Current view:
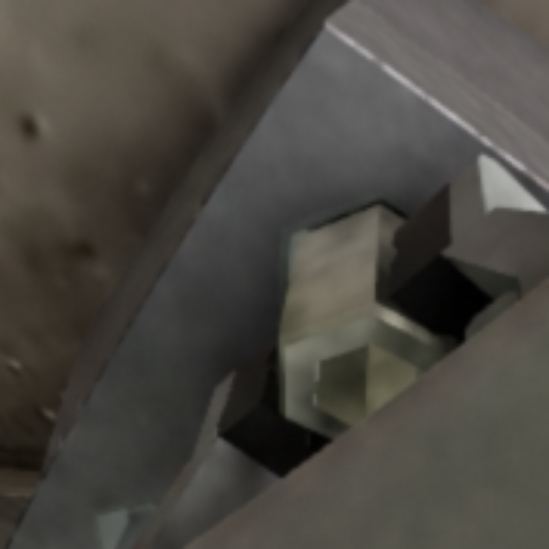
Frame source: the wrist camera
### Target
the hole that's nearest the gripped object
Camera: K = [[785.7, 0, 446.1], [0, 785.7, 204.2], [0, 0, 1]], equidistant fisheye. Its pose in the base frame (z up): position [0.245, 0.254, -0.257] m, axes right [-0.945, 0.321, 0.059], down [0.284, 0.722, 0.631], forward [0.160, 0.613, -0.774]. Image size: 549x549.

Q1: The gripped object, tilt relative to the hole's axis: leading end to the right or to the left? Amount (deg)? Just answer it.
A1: left, 7°
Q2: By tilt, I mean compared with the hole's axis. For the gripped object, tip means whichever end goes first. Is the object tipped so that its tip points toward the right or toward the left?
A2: Its tip points toward the left.
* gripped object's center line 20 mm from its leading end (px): [368, 378]
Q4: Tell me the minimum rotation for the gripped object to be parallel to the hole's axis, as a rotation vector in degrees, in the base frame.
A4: [9, 2, 1]
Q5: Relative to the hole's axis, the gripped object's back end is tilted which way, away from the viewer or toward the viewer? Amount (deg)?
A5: away, 6°
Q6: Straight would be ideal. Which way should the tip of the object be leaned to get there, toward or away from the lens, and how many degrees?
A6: Away from the lens, 6°
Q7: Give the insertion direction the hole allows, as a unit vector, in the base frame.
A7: [0.00, 0.32, -0.95]
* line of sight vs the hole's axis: 29°
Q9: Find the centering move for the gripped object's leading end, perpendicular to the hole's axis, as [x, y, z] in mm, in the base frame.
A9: [1.6, 2.8, 0.9]
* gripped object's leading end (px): [373, 280]
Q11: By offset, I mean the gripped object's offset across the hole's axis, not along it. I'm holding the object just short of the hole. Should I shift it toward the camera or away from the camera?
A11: I should shift it away from the camera.
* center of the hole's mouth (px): [372, 291]
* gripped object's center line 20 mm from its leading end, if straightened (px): [350, 359]
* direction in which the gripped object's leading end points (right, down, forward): [-0.05, -0.49, 0.87]
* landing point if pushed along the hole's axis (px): [375, 270]
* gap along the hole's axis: 3 mm
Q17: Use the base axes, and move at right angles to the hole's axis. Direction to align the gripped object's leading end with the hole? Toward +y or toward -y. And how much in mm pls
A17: +y, 3 mm
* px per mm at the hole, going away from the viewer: 6.1
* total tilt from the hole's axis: 9°
